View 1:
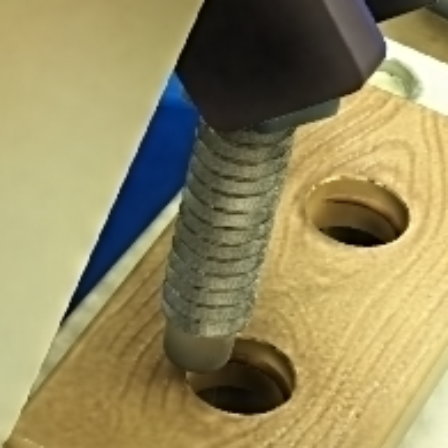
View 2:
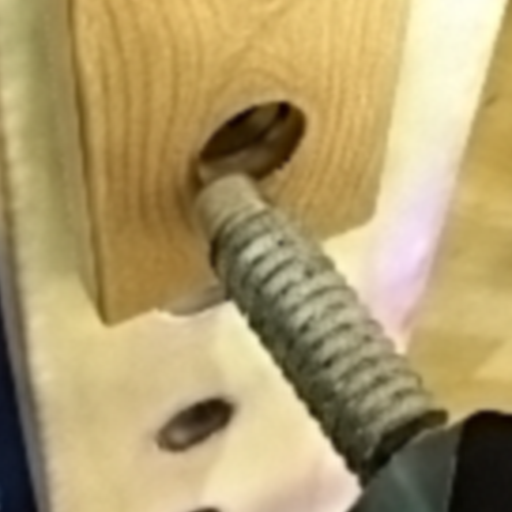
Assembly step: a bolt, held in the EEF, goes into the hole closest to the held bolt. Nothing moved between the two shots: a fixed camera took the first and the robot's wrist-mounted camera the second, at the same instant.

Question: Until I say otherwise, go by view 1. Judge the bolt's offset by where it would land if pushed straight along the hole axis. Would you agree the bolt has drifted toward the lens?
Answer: Yes
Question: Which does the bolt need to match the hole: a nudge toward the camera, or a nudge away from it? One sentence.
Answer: It needs a nudge away from the camera.
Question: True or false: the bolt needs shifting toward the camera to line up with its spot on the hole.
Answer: False
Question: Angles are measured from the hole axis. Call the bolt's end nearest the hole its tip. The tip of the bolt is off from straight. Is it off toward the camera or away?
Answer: toward
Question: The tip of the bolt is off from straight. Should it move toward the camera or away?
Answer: away
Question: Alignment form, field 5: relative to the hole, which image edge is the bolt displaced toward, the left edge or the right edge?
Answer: Left edge
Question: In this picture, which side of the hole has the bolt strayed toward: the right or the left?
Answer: It has strayed toward the left.
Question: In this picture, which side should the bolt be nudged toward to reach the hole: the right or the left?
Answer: It should be nudged toward the right.
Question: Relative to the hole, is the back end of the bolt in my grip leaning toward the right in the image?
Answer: Yes
